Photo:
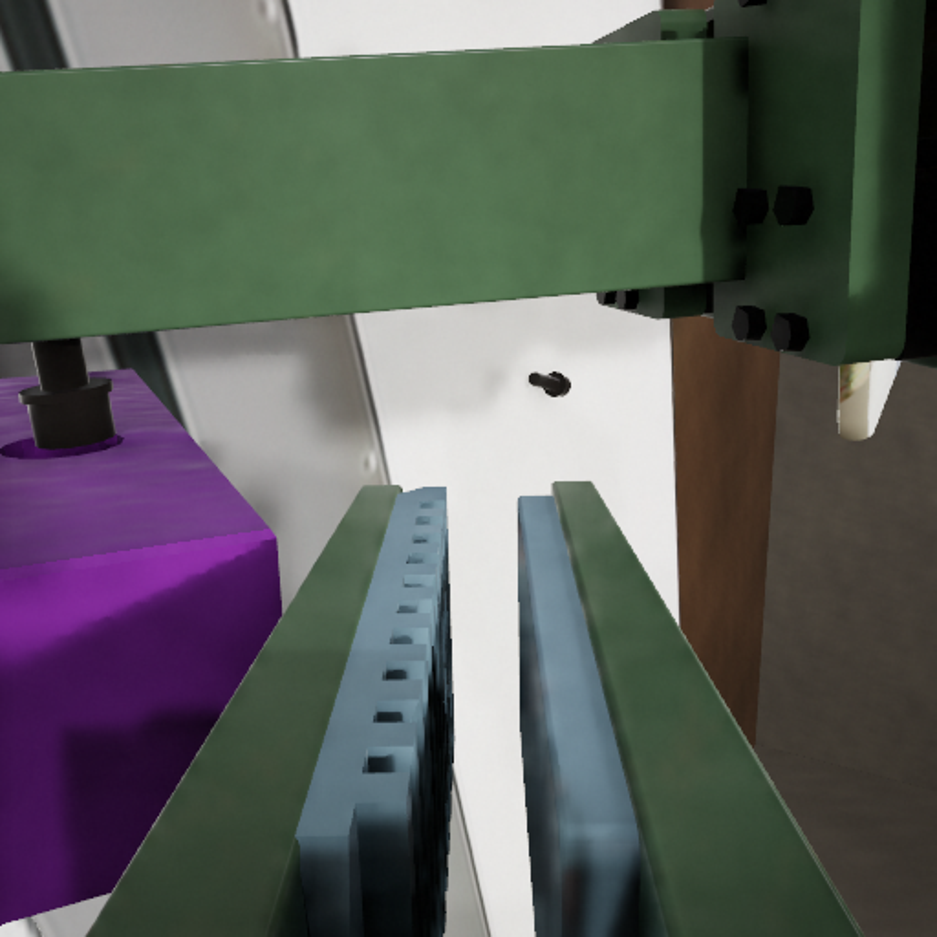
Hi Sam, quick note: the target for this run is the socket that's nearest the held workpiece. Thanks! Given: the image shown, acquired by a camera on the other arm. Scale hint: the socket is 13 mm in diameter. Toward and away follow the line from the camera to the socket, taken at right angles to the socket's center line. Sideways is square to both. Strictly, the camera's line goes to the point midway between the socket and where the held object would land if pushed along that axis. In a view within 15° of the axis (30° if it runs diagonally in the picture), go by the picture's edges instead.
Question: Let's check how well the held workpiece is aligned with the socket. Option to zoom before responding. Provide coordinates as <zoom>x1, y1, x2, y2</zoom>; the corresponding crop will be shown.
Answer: <zoom>0, 230, 290, 520</zoom>
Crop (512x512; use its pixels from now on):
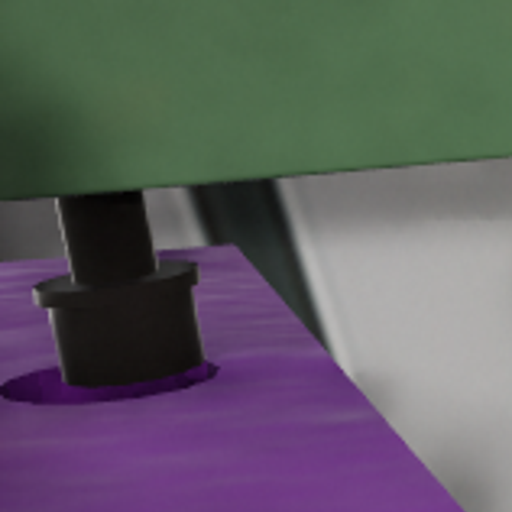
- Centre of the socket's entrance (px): [110, 379]
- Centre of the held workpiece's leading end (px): [135, 369]
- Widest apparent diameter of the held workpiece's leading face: 142 px
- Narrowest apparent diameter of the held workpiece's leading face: 26 px
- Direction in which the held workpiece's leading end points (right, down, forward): [0.09, 0.96, 0.28]
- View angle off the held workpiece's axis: 79°
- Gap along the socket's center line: 0.5 mm
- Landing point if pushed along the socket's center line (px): [136, 377]
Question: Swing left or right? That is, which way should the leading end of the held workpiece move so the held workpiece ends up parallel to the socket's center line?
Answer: Left
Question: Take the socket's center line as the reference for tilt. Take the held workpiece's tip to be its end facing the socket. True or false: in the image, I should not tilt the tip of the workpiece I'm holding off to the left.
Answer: False
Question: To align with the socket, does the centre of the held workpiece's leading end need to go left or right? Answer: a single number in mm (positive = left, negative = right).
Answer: 1.5
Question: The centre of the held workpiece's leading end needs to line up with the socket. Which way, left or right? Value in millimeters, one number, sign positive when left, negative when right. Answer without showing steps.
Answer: 1.5
